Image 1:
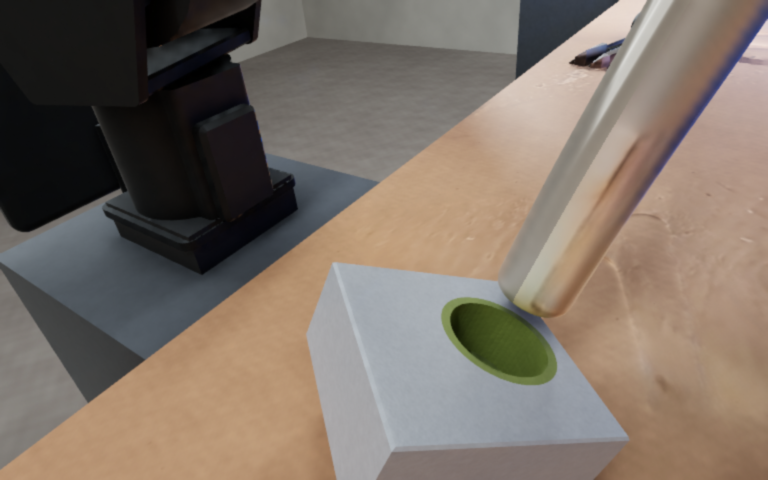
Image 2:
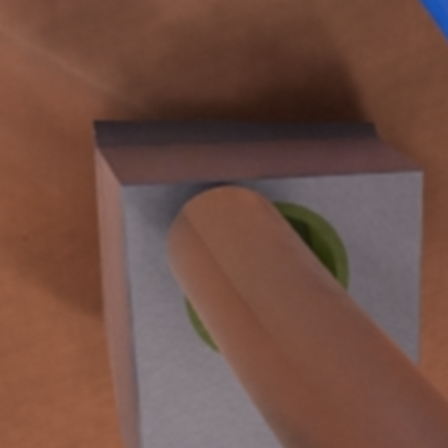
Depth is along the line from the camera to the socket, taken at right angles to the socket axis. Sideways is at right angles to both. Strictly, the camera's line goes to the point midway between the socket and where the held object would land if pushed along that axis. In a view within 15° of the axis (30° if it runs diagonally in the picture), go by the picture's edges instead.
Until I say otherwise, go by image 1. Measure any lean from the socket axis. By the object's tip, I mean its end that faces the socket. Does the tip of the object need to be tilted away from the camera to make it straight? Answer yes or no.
no
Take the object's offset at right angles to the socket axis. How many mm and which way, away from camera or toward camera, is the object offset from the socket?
13.5 mm away from the camera.
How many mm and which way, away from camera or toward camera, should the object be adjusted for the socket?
13.5 mm toward the camera.
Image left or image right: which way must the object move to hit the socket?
Image left
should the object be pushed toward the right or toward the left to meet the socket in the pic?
toward the left
